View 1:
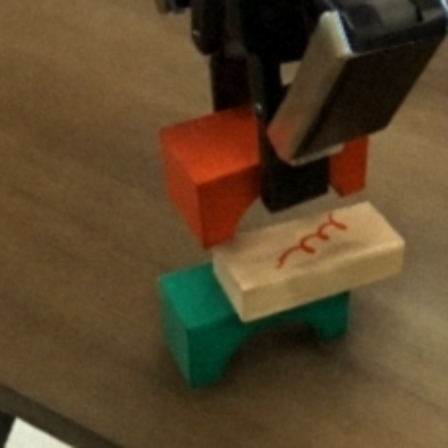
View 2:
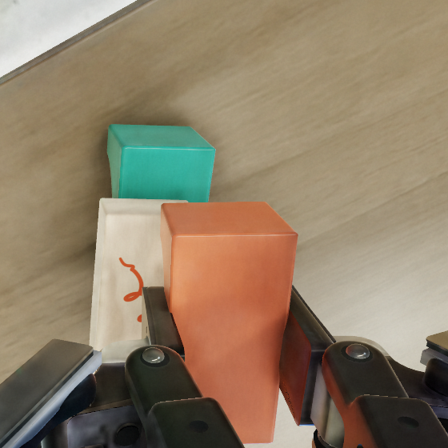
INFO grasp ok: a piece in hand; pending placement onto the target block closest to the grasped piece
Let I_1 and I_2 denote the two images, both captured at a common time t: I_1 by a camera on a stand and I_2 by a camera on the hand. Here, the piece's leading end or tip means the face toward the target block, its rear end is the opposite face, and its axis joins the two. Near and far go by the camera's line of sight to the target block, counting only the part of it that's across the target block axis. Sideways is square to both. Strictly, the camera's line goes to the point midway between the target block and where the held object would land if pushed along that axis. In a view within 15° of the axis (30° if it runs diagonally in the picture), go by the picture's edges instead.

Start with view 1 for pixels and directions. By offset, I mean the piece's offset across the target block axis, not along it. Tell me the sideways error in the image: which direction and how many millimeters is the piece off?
Left, 14 mm

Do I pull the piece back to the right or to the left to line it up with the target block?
right

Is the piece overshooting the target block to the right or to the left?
left

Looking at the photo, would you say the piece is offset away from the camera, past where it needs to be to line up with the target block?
Yes

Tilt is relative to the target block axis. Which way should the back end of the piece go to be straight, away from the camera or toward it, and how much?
Away from the camera, 9 degrees.

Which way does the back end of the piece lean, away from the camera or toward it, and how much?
Toward the camera, 9 degrees.

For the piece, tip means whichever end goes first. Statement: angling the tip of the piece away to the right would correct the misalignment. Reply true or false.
false

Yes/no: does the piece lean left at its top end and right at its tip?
yes

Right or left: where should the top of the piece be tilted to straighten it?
right

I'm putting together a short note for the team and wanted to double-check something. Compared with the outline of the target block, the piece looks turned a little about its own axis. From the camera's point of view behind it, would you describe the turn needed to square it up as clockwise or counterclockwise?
Clockwise

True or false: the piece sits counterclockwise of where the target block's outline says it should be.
True.

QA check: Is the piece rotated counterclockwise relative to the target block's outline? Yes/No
Yes
